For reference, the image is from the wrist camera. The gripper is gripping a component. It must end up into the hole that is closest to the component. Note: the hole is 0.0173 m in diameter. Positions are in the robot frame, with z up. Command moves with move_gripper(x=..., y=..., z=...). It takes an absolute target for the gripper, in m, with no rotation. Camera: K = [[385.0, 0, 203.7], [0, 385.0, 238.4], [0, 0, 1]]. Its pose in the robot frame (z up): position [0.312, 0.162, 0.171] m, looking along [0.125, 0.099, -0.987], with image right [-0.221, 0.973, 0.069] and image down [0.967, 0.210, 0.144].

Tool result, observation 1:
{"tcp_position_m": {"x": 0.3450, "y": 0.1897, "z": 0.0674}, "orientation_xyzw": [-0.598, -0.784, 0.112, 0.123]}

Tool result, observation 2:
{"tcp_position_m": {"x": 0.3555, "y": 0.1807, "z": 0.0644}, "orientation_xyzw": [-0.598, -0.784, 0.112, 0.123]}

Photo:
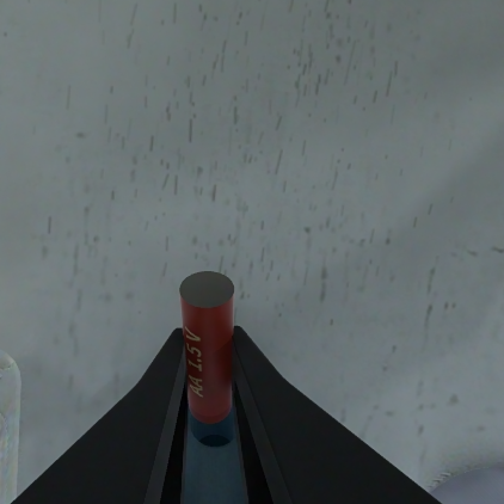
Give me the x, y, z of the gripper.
{"x": 0.3555, "y": 0.1807, "z": 0.0644}
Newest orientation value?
[-0.598, -0.784, 0.112, 0.123]
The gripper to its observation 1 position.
move_gripper(x=0.3450, y=0.1897, z=0.0674)
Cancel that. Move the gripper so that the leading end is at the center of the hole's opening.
move_gripper(x=0.3676, y=0.1860, z=0.0538)
